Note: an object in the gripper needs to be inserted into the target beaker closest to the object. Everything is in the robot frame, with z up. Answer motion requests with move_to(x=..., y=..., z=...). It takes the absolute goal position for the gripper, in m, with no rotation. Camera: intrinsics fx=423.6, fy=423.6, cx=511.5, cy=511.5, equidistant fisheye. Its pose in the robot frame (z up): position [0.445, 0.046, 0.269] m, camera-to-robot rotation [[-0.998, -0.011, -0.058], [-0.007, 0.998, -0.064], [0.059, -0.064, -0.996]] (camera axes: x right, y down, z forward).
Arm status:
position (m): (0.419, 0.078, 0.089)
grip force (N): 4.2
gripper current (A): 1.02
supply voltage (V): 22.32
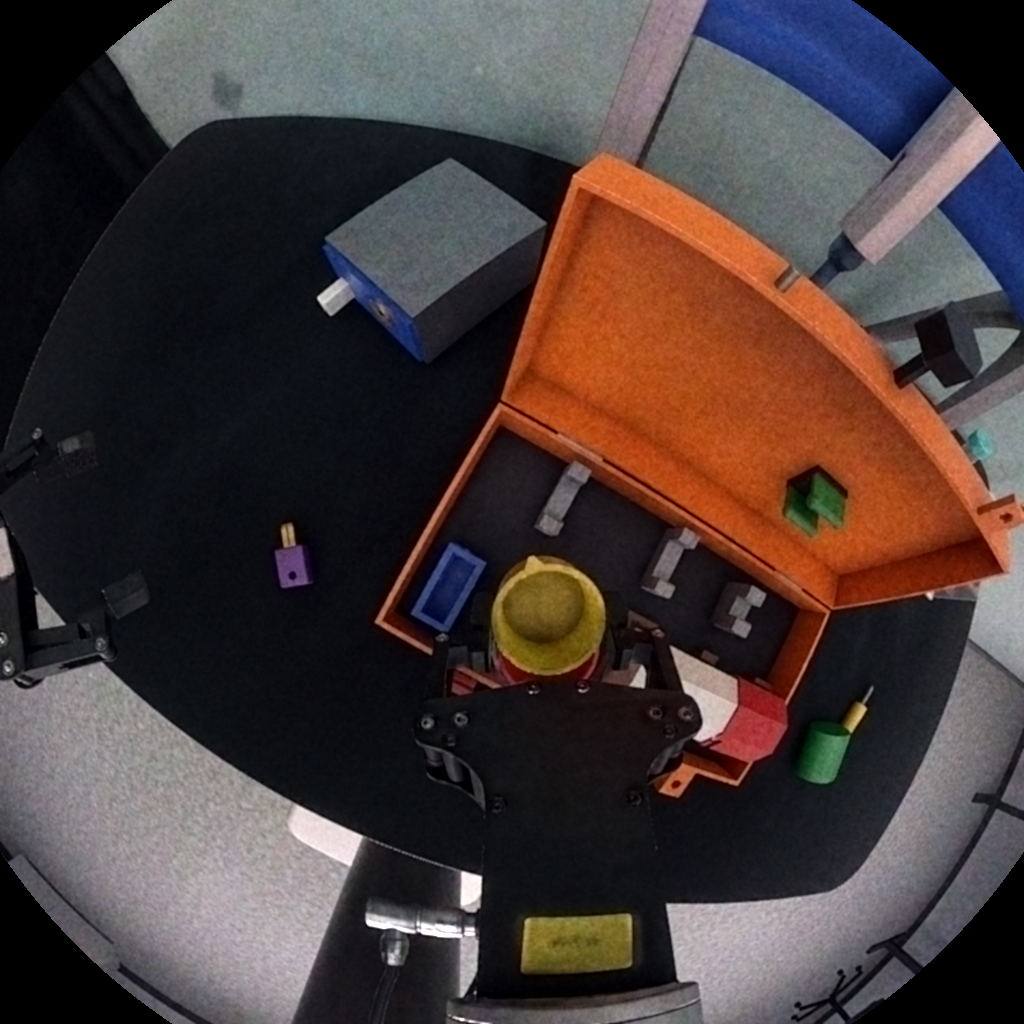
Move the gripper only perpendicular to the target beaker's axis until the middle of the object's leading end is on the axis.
move_to(x=0.414, y=0.106, z=0.089)
